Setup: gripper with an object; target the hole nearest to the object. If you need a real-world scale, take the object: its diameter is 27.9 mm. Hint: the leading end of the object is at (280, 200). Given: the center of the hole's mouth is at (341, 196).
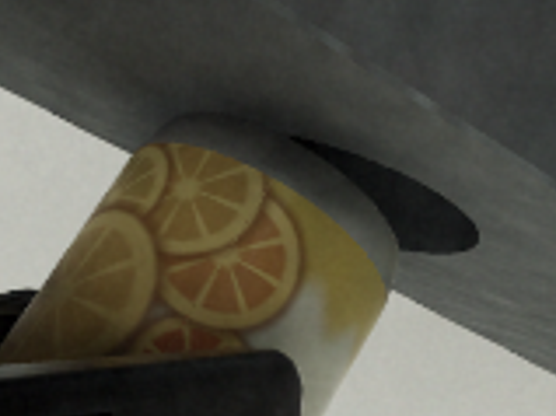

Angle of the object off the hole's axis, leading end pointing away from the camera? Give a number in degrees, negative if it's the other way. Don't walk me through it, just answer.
+9.6

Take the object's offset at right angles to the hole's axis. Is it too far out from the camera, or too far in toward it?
Too far in toward the camera, 3.5 mm.

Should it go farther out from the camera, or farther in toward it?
Farther out from the camera, 3.5 mm.

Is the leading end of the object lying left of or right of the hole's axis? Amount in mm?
Left, 5.5 mm

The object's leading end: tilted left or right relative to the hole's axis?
Right
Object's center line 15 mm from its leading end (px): (202, 325)
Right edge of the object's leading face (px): (400, 267)
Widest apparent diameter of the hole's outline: 290 px
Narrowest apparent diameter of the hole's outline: 81 px
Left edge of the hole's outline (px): (203, 146)
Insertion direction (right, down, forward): [0.30, -0.93, 0.23]
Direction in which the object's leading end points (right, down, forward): [0.43, -0.81, 0.41]
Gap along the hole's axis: 3.5 mm
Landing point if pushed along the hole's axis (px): (292, 168)
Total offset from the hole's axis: 6.5 mm
